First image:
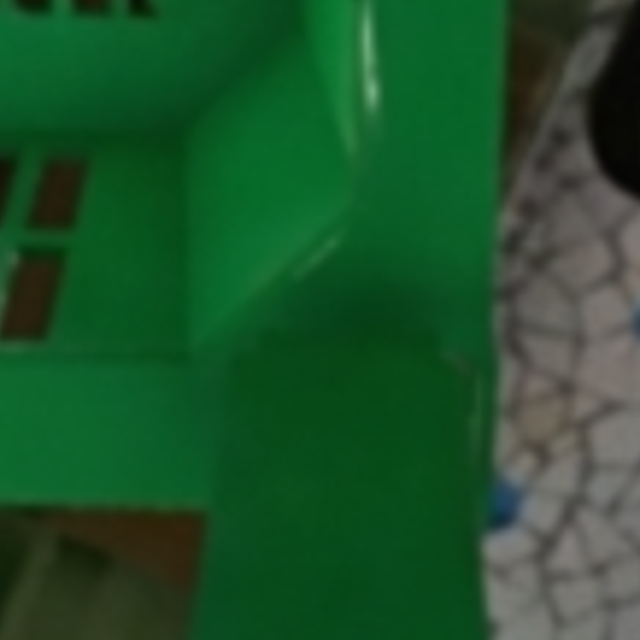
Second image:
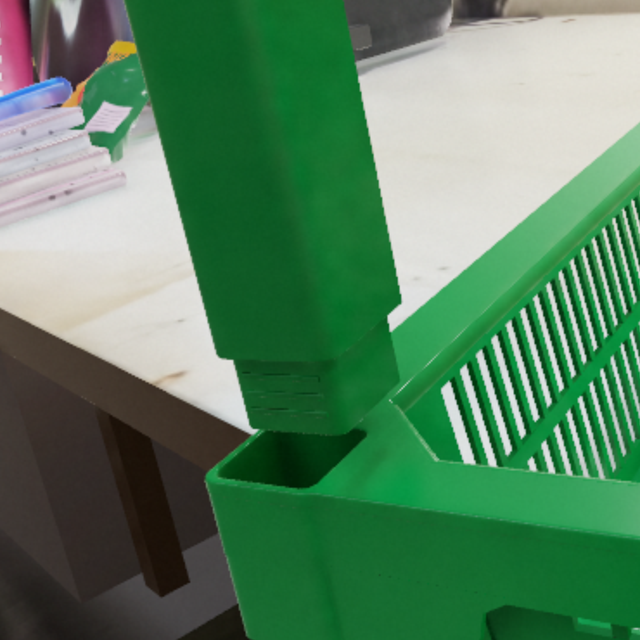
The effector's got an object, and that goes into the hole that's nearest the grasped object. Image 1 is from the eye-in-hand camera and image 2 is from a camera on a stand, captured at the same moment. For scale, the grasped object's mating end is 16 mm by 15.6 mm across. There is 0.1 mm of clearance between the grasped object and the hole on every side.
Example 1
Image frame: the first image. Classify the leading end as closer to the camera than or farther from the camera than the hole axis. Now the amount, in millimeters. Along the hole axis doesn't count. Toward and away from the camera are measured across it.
closer, 4.6 mm
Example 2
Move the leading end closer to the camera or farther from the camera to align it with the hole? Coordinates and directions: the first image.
farther
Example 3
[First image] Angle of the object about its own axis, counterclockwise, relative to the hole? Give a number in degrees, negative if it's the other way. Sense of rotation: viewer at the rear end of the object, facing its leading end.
1.2
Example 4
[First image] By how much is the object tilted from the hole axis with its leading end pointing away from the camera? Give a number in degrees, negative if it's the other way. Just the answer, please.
-1.0
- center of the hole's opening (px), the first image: (388, 440)
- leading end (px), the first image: (352, 414)
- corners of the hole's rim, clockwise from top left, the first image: (298, 351), (483, 356), (476, 527), (296, 522)
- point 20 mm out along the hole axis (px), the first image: (388, 526)
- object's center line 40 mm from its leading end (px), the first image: (346, 613)
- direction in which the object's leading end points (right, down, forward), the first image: [-0.01, -0.44, 0.90]
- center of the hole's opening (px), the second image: (292, 454)
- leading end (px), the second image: (323, 406)
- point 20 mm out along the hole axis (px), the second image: (261, 319)
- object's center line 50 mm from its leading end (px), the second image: (238, 32)
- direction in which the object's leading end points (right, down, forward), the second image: [0.21, 0.91, 0.35]
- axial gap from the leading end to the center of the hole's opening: 6.1 mm
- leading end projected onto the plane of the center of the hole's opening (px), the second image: (332, 446)
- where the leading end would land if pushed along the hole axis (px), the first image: (353, 390)
